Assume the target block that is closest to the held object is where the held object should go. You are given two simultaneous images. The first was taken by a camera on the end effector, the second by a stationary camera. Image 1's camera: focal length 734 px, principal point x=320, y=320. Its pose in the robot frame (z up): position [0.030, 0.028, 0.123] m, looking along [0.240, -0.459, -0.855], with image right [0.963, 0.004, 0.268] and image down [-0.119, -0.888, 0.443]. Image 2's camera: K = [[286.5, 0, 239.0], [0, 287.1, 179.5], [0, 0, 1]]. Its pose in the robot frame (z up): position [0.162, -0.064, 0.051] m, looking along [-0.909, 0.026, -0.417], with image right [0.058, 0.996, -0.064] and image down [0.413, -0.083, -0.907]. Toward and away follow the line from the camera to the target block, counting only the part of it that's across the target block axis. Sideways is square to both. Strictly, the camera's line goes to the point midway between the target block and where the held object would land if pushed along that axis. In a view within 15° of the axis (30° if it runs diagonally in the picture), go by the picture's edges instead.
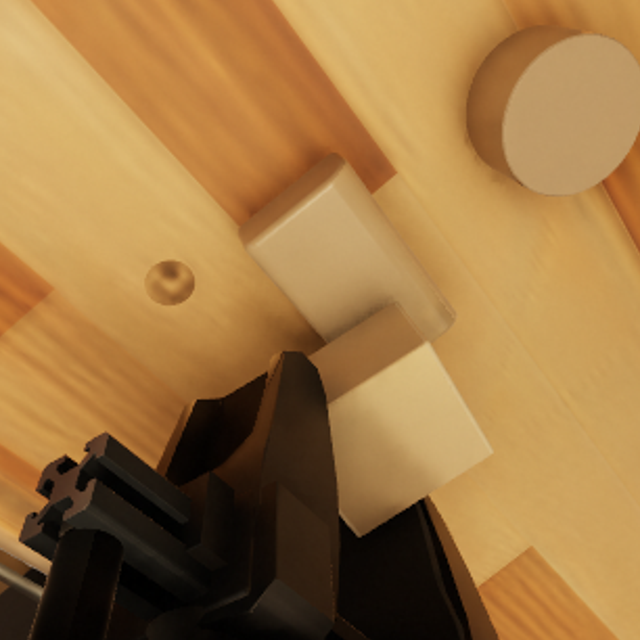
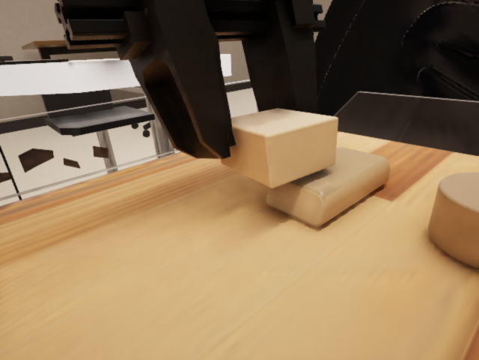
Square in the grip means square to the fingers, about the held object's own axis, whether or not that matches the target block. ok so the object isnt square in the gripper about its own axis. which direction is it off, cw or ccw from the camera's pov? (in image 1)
cw

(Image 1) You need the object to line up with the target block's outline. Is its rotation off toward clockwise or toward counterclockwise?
It's off toward clockwise.

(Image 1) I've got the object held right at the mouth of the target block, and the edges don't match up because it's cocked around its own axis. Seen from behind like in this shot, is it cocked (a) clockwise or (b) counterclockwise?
a

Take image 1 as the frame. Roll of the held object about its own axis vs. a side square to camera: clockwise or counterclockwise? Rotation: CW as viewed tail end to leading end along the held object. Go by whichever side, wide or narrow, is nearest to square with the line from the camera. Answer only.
Counterclockwise

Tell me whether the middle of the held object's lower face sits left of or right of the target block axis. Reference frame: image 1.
Left

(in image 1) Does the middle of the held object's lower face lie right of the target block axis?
No

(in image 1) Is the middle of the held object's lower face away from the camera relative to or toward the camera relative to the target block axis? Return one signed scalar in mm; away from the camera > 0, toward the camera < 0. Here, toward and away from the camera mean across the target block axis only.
18

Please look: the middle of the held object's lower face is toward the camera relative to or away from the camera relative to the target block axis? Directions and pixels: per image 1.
Away
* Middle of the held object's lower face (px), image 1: x=362, y=393
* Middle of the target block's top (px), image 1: x=359, y=290
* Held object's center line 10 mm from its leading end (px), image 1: x=379, y=424
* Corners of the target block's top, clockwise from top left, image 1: x=243, y=249, x=342, y=168, x=459, y=326, x=373, y=393
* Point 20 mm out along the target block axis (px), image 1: x=399, y=343
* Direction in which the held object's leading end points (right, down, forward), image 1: [-0.25, -0.45, 0.86]
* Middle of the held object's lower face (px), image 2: x=275, y=164
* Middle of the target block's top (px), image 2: x=332, y=164
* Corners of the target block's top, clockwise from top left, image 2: x=271, y=174, x=338, y=145, x=389, y=156, x=323, y=193
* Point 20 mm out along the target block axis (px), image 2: x=336, y=108
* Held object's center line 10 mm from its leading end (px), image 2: x=274, y=136
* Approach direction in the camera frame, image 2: [0.06, 0.91, 0.42]
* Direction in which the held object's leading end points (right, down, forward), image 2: [0.07, 0.92, 0.40]
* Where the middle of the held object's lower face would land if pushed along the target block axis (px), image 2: x=275, y=170
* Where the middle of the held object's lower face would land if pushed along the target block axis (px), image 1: x=358, y=387

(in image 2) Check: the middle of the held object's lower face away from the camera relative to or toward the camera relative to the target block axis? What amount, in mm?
Toward, 6 mm

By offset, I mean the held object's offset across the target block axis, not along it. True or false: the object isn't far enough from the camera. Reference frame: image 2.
True
